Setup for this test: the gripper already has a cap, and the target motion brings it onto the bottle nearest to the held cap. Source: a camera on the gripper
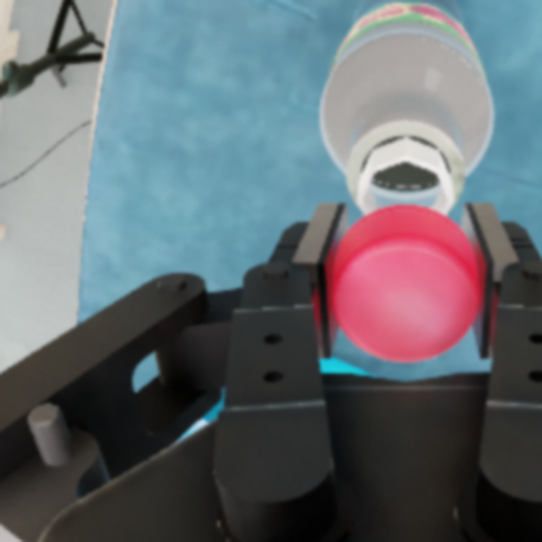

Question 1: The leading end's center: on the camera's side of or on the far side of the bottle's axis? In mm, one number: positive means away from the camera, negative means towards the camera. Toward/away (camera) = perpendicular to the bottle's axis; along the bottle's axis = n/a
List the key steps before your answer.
Leading end at [405, 269], bottle at [405, 199]
Gap along the axis ≈ 31.9 mm
Pushed straight on, it lands at [406, 202]
Its miss has a component of 2.2 px away from the camera
Scale that way ≈ 3.41 px/mm
Offset = 2.2 / 3.41 = 0.6 mm
Answer: 0.6

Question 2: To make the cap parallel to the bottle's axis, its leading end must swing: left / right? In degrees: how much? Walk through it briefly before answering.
Leading end at [405, 269]
10 mm back along its center line: [405, 291]
If it were straight, that would be at [405, 296]
The difference has a component of 0.4 px right
At about 4.9 px/mm, that's 0.4 / 4.9 = 0.1 mm
Its tail end leans asin(0.1 / 10) = 1° that way, so its leading end points left
Answer: right, 1°

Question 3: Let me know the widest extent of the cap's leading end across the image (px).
140 px

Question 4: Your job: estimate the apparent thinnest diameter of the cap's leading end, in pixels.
125 px

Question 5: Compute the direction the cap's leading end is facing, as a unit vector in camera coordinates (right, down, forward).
[0.00, -0.34, 0.94]

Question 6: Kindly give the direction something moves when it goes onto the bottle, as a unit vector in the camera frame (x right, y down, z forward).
[0.01, -0.45, 0.89]

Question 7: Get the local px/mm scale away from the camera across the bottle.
3.4
